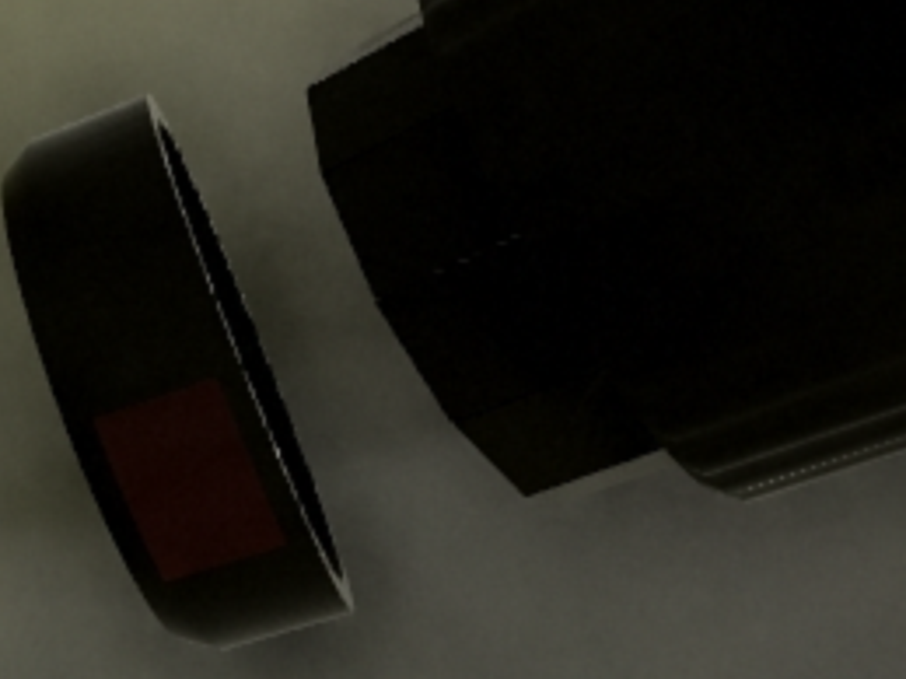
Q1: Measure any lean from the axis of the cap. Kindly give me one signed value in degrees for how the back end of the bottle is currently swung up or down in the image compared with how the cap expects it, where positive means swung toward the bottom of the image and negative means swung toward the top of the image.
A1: -5.2°
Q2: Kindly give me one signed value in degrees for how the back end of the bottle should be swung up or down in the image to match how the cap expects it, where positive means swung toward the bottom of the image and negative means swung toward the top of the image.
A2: +5.2°
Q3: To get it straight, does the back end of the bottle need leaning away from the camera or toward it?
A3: Away from the camera
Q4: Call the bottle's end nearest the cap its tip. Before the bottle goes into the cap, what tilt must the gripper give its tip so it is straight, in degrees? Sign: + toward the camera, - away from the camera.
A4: +18.6°
